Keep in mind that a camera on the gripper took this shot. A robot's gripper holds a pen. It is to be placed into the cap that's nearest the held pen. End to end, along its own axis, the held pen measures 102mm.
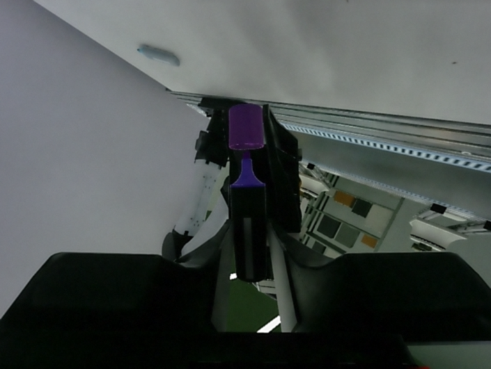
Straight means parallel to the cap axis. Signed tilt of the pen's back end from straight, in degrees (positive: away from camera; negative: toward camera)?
+6°

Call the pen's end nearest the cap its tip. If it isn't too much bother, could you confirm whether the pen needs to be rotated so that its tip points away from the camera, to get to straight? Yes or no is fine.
Yes
